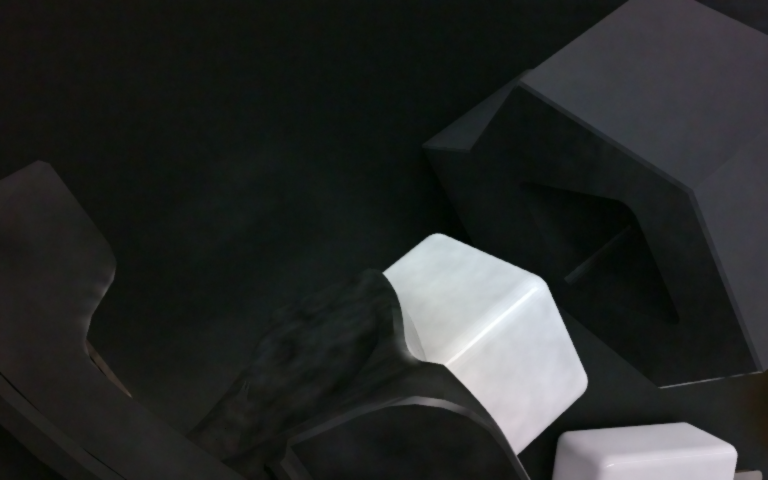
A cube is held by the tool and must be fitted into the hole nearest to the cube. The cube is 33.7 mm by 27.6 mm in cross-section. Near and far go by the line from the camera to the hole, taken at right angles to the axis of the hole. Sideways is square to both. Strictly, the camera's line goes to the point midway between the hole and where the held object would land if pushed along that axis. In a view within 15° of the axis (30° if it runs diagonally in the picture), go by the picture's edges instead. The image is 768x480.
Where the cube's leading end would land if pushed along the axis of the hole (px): (597, 233)
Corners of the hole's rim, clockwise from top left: (514, 179), (630, 202), (684, 328), (566, 286)
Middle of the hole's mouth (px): (594, 249)
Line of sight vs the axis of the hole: 64 degrees
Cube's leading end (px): (513, 302)
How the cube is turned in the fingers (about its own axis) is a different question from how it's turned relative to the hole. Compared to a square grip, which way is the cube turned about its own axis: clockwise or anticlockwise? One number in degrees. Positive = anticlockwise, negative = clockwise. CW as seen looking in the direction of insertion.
-7
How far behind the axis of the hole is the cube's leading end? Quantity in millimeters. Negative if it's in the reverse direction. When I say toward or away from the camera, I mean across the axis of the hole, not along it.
-5.6
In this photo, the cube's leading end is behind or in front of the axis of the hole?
In front
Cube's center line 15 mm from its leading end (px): (454, 353)
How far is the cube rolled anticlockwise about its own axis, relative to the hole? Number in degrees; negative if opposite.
-6
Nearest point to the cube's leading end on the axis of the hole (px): (512, 316)
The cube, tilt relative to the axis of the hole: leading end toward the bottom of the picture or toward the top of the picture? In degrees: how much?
Up, 1 degree
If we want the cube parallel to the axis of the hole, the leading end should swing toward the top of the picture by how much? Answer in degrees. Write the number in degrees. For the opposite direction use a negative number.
-1
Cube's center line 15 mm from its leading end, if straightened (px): (452, 351)
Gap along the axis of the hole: 22.2 mm
